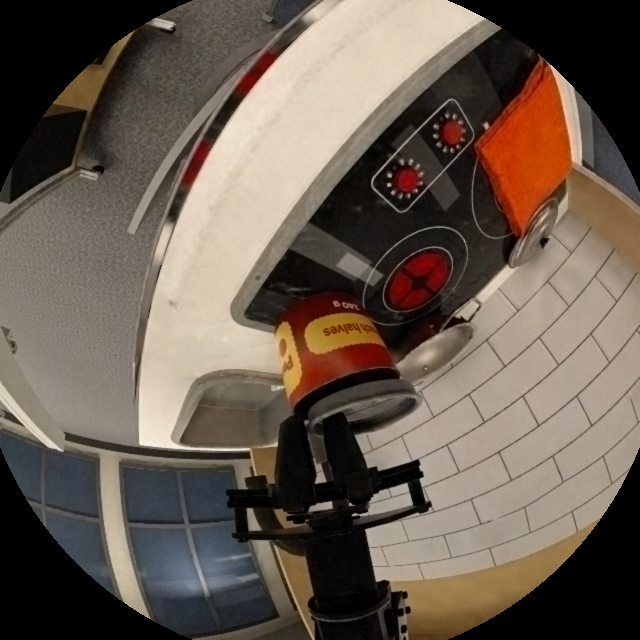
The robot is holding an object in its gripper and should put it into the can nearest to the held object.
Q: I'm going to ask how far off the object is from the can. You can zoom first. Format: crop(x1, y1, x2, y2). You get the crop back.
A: crop(280, 250, 500, 470)
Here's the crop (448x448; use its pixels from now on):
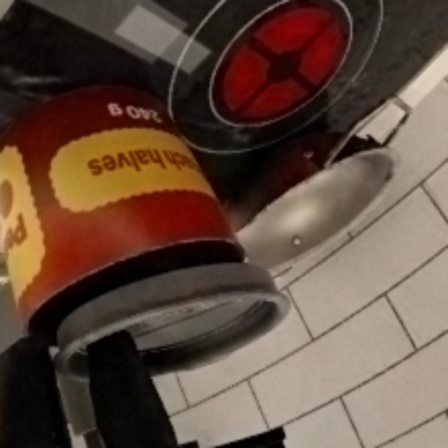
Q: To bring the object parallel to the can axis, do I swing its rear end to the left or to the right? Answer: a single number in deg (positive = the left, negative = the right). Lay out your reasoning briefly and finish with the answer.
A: Leading end at (167, 313)
10 mm back along its center line: (175, 346)
If it were straight, that would be at (179, 345)
The difference has a component of 4.5 px to the left
At about 3.7 px/mm, that's 4.5 / 3.7 = 1.2 mm
Its rear end leans asin(1.2 / 10) = 7° that way, so its leading end points to the right
=> -7
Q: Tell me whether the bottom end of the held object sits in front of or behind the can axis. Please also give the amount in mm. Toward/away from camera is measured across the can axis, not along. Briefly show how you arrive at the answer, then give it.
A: Leading end at (167, 313), can at (138, 302)
Gap along the axis ≈ 5.4 mm
Pushed straight in, it lands at (160, 297)
Its miss has a component of 3.4 px away from the viewer
Scale that way ≈ 1.09 px/mm
Offset = 3.4 / 1.09 = 3.1 mm
=> Behind, 3.1 mm
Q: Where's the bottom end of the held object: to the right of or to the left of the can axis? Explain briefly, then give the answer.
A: Leading end at (167, 313), can at (138, 302)
Gap along the axis ≈ 5.4 mm
Pushed straight in, it lands at (160, 297)
Its miss has a component of 22.2 px to the right
Scale that way ≈ 3.58 px/mm
Offset = 22.2 / 3.58 = 6.2 mm
=> Right
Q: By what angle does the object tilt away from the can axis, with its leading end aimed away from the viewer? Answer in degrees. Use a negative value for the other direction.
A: 2
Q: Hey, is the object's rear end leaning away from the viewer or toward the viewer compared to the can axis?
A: Toward
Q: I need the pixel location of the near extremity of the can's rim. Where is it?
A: (118, 261)
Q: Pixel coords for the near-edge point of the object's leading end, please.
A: (154, 272)
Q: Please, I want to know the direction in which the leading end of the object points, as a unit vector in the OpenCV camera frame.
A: [-0.16, -0.74, 0.65]
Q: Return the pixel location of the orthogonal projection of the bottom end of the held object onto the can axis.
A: (144, 319)
